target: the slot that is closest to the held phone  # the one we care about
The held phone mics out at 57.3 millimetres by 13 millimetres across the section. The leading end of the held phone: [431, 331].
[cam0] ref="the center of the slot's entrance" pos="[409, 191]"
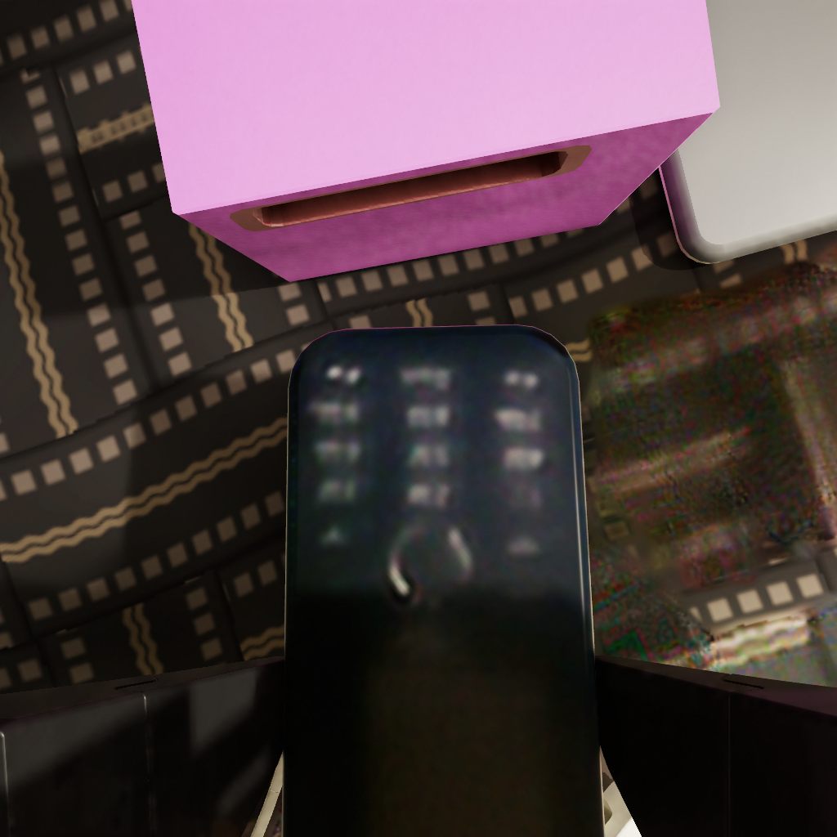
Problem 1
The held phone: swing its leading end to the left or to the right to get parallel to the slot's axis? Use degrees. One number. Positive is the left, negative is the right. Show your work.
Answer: Leading end at [431, 331]
50 mm back along its center line: [436, 582]
If it were straight, that would be at [471, 567]
The difference has a component of 35.1 px to the left
At about 4.96 px/mm, that's 35.1 / 4.96 = 7.1 mm
Its rear end leans asin(7.1 / 50) = 8° that way, so its leading end points to the right
Final answer: 8
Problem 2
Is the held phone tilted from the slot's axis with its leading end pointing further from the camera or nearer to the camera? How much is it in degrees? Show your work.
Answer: If it were straight, the held phone would be seen about 86° from end-on
It's seen about 73° from end-on
Its rear end leans 86 - 73 = 13° nearer to the camera, so its leading end points further from the camera
Final answer: further, 13 deg
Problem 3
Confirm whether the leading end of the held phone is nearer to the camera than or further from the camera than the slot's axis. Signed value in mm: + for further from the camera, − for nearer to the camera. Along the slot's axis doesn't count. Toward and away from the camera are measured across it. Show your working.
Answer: Leading end at [431, 331], slot at [409, 191]
Gap along the axis ≈ 25.7 mm
Pushed straight in, it lands at [410, 205]
Its miss has a component of 14.2 px further from the camera
Scale that way ≈ 1.48 px/mm
Offset = 14.2 / 1.48 = 9.6 mm
Final answer: 9.6
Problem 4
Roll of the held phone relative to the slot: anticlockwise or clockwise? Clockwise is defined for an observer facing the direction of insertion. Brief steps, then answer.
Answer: Across its leading end, its midline runs from [324, 334] to [539, 328]
Matched to the slot, that would run from [324, 335] to [540, 327]
So it's rolled about 2° clockwise
Final answer: clockwise
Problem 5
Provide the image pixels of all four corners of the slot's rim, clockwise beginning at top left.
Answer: [246, 210], [571, 148], [557, 174], [268, 228]
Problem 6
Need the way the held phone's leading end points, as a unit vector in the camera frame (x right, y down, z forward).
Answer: [-0.02, -0.99, 0.15]
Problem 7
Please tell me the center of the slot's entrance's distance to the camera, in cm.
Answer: 12.4 cm
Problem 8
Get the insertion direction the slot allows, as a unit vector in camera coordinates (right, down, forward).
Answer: [-0.17, -0.98, -0.06]
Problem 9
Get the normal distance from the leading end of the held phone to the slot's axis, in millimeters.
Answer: 9.6 mm
